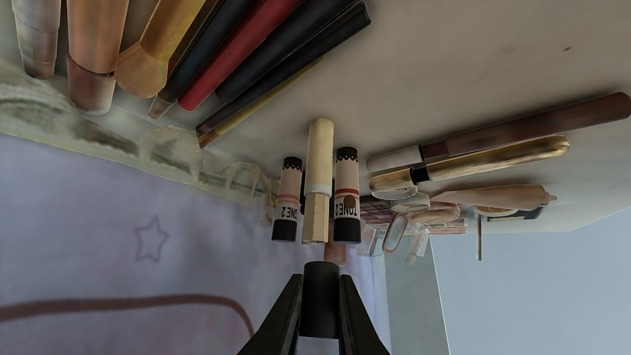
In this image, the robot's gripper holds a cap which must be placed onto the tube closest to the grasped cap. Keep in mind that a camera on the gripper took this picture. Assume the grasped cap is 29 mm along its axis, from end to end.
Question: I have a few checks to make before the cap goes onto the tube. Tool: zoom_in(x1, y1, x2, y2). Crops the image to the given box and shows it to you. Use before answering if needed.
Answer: zoom_in(260, 215, 400, 355)
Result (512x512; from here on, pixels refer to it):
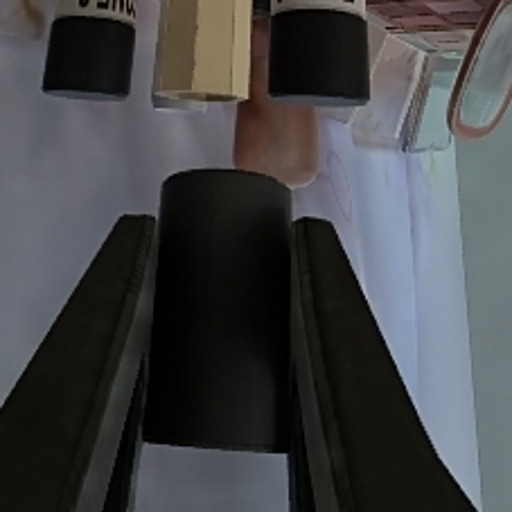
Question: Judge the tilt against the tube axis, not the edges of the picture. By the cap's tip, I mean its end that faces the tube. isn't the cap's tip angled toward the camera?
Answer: no
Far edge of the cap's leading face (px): (224, 201)
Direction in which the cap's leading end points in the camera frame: [0.06, -0.78, 0.62]
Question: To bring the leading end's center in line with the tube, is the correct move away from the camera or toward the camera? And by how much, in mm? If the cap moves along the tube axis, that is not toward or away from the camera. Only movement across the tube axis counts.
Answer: Hard to tell from this view: probably between 11 mm toward and 2 mm away. I'd look again from closer, or from another side.
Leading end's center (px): (226, 185)
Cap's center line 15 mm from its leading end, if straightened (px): (221, 308)
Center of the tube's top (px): (200, 96)
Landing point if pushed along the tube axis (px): (230, 98)
